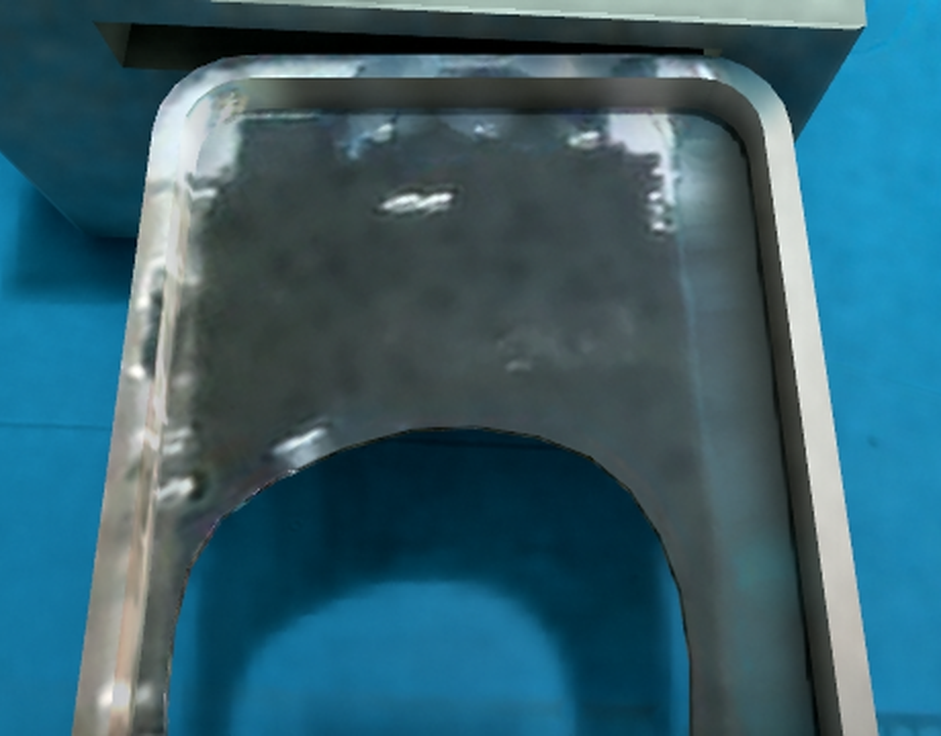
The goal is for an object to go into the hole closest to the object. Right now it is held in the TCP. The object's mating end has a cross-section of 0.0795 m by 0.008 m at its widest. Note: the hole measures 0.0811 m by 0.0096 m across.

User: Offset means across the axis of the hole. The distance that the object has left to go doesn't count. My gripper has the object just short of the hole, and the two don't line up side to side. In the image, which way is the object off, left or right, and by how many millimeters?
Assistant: Right, 8.6 mm

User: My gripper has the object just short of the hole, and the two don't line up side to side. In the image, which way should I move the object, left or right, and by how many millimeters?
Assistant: Left, 8.6 mm

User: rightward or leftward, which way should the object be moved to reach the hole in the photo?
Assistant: leftward

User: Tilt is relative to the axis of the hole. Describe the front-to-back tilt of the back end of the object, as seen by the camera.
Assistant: Leaning toward the camera

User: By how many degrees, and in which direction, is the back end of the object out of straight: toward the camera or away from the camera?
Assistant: 2°, toward the camera

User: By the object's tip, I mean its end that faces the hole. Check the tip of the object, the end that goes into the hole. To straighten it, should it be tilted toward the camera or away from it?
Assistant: Toward the camera

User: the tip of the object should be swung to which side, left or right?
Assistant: right

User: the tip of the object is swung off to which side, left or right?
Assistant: left

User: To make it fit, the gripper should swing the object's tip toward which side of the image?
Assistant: Right
